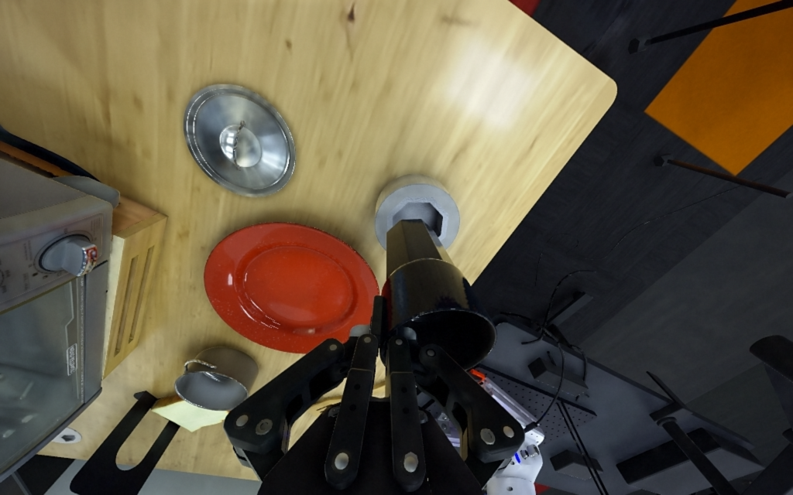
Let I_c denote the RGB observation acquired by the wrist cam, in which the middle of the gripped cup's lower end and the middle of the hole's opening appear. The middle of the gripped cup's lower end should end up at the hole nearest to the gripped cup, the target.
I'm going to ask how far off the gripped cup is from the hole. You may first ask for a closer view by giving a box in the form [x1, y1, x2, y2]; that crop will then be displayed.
[310, 170, 530, 390]
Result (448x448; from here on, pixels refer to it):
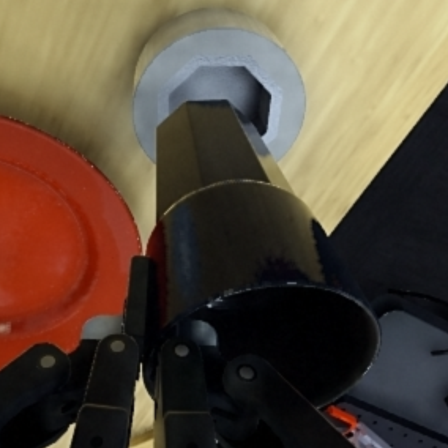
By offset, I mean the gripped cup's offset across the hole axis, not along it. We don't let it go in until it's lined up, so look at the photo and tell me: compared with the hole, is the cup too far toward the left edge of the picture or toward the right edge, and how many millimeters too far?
Toward the left edge, 11.8 mm
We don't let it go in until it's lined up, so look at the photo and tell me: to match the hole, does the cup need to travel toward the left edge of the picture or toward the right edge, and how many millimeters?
Toward the right edge, 11.8 mm
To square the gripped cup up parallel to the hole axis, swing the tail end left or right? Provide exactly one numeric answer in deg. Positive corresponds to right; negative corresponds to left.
-2
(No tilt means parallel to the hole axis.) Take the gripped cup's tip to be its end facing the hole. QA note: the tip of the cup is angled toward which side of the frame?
Left
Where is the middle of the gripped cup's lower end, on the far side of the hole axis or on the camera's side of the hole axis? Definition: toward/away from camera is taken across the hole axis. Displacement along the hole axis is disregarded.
Camera's side
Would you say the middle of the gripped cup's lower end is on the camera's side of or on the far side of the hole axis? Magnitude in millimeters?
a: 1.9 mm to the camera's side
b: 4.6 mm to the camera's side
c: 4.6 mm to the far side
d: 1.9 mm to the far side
b
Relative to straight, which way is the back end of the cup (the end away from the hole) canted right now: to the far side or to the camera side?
Far side
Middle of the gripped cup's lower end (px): (203, 141)
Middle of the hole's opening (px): (219, 114)
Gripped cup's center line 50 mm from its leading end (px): (219, 202)
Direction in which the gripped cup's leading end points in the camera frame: [-0.10, -0.57, 0.82]
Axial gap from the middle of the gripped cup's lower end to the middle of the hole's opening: 38.2 mm
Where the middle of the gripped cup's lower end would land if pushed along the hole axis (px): (198, 111)
